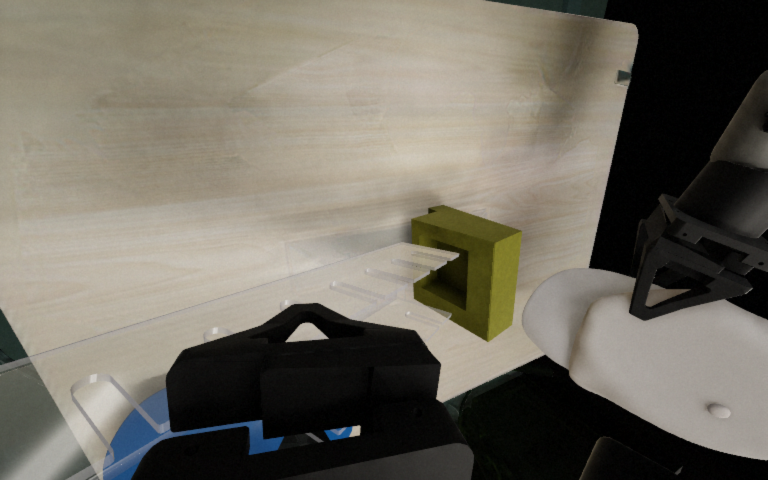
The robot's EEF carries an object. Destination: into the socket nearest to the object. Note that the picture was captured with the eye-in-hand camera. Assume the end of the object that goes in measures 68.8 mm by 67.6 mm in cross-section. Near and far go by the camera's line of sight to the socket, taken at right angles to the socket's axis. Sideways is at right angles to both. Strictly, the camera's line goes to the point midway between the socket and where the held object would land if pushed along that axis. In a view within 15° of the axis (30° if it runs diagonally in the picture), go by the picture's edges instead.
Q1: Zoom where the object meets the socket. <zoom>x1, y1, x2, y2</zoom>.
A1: <zoom>200, 140, 520, 460</zoom>
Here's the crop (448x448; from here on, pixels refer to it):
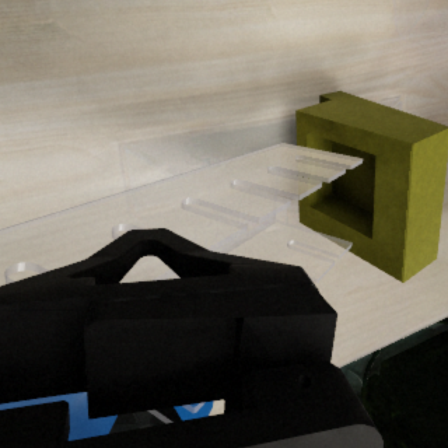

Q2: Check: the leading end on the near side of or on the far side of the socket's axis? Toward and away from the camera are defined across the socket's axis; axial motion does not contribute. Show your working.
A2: Leading end at (314, 192), socket at (338, 183)
Gap along the axis ≈ 23.3 mm
Pushed straight in, it lands at (335, 183)
Its miss has a component of 2.1 px to the far side
Scale that way ≈ 0.83 px/mm
Offset = 2.1 / 0.83 = 2.5 mm
=> far side

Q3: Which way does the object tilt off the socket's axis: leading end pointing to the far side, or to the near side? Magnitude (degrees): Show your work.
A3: If it were straight, the object would be seen about 52° from end-on
It's seen about 29° from end-on
Its tail end leans 52 - 29 = 23° to the near side, so its leading end points to the far side
=> far side, 23°
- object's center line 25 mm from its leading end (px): (300, 200)
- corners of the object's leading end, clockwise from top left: (279, 142), (363, 158), (352, 246), (272, 221)
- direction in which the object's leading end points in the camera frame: [0.53, -0.14, 0.84]
